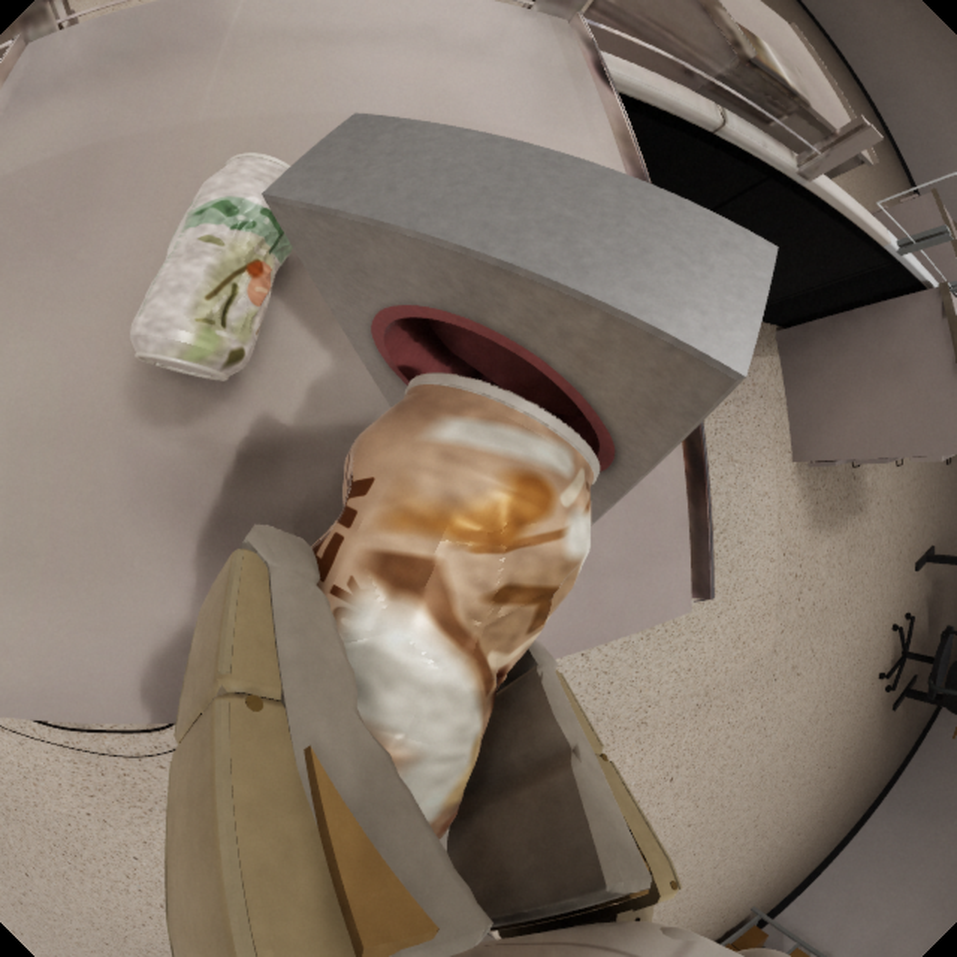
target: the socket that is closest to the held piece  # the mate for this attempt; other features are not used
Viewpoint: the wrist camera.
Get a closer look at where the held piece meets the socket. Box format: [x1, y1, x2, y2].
[190, 170, 740, 720]
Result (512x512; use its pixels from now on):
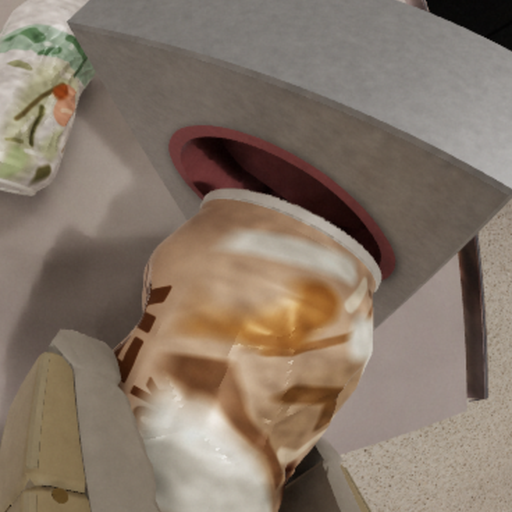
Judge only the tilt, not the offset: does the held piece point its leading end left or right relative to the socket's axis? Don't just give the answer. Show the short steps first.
Leading end at (290, 242)
50 mm back along its center line: (212, 405)
If it were straight, that would be at (199, 398)
The difference has a component of 15.2 px right
At about 3.73 px/mm, that's 15.2 / 3.73 = 4.1 mm
Its tail end leans asin(4.1 / 50) = 5° that way, so its leading end points left
Answer: Left
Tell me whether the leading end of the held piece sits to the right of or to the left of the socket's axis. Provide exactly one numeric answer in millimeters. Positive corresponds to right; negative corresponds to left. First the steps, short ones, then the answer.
Leading end at (290, 242), socket at (276, 213)
Gap along the axis ≈ 5.0 mm
Pushed straight in, it lands at (299, 228)
Its miss has a component of 27.6 px right
Scale that way ≈ 3.51 px/mm
Offset = 27.6 / 3.51 = 7.9 mm
Answer: 7.9
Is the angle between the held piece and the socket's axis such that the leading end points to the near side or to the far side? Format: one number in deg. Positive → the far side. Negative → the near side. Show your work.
If it were straight, the held piece would be seen about 73° from end-on
It's seen about 72° from end-on
Its tail end leans 73 - 72 = 1° to the near side, so its leading end points to the far side
Answer: 1
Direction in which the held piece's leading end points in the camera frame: [0.42, -0.88, 0.19]
